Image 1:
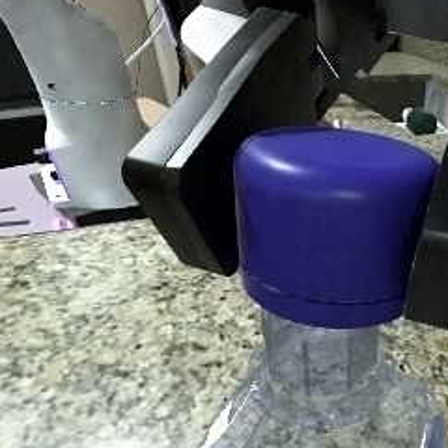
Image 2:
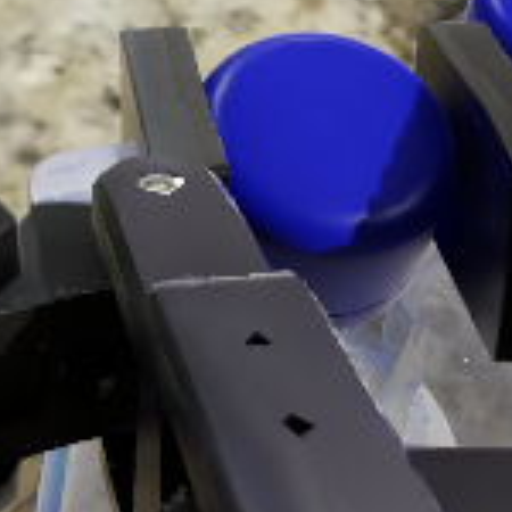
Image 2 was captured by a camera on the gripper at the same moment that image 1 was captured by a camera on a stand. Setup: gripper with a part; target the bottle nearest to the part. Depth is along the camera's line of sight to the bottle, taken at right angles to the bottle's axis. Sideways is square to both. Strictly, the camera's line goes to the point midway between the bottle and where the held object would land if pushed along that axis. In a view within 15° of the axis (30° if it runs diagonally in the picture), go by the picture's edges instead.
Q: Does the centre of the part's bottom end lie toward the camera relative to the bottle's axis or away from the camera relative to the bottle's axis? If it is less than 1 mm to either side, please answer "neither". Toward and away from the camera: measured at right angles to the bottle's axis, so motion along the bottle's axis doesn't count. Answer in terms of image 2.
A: Away

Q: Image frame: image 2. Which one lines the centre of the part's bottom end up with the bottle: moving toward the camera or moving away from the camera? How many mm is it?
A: Toward, 3.9 mm

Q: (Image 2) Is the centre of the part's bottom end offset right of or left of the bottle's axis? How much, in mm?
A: Left, 7.8 mm

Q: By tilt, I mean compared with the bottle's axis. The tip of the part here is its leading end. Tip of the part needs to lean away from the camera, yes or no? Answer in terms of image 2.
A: No

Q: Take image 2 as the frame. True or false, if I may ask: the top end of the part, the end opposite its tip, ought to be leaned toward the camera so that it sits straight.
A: False
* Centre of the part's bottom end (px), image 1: (335, 275)
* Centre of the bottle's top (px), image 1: (319, 300)
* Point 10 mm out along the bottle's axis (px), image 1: (317, 257)
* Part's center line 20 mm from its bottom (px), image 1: (345, 149)
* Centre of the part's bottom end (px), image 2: (295, 221)
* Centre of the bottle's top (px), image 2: (332, 325)
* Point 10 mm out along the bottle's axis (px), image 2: (349, 277)
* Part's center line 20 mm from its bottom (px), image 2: (325, 126)
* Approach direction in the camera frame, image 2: [-0.04, 0.72, 0.69]
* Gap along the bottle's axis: 11.6 mm
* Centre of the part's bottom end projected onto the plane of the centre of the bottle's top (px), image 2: (278, 278)
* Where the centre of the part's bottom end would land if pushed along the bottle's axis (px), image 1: (336, 328)

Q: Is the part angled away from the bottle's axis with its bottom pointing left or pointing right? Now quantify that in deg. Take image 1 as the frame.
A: Left, 4°
